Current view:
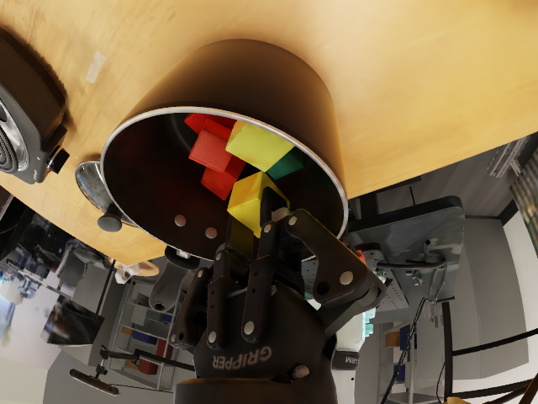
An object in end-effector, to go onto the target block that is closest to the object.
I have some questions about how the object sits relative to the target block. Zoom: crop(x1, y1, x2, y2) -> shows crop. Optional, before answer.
crop(210, 130, 330, 250)
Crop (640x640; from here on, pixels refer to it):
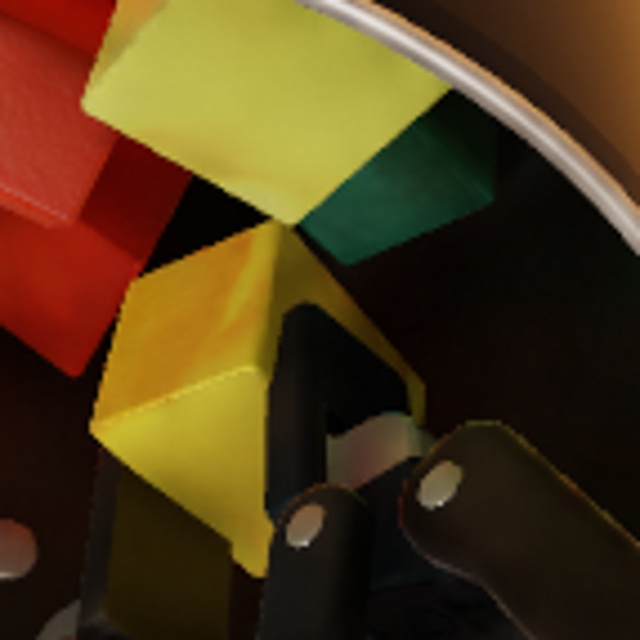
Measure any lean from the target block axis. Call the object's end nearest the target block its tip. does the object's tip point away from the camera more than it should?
yes
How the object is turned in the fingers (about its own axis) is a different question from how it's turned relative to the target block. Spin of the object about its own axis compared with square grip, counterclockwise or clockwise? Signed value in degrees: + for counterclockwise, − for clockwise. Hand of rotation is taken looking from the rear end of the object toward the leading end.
-7
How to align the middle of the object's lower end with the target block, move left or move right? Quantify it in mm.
8.1 mm right
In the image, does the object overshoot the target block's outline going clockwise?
Yes.
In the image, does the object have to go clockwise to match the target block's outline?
No.
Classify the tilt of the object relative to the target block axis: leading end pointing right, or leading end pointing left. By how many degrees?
1 degree left
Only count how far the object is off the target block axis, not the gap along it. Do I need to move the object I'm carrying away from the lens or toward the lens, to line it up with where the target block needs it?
I need to move it toward the lens.
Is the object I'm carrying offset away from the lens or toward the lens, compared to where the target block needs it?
It's offset away from the lens.
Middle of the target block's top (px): x=359, y=181
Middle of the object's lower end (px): x=280, y=333
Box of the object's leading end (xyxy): [125, 210, 428, 437]
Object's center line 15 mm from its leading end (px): x=268, y=409
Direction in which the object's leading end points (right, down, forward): [0.10, -0.74, 0.66]
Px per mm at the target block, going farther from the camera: 4.4
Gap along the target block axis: 27.0 mm
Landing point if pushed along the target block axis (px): x=304, y=204
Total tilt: 6 degrees
